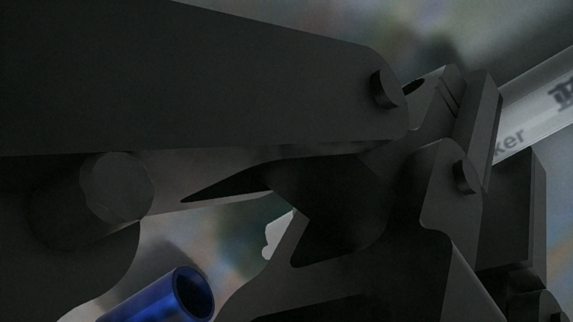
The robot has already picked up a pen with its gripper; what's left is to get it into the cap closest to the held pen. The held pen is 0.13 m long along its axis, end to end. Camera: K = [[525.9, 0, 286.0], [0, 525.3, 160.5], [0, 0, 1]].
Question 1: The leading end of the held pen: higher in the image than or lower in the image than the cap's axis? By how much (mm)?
0.4 mm lower

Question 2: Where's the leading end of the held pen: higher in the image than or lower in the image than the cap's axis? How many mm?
0.4 mm lower

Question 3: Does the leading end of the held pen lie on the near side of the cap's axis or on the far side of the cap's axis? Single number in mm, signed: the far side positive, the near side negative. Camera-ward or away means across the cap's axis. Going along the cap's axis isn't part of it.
+0.6

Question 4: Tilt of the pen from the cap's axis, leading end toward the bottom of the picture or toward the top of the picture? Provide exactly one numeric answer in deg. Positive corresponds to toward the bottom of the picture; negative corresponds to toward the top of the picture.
-1
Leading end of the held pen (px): (263, 255)
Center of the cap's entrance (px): (194, 293)
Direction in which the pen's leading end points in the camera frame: [-0.81, 0.50, 0.31]
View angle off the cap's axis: 56 degrees
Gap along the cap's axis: 22.0 mm
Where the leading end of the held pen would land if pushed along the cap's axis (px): (196, 294)
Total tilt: 1 degree
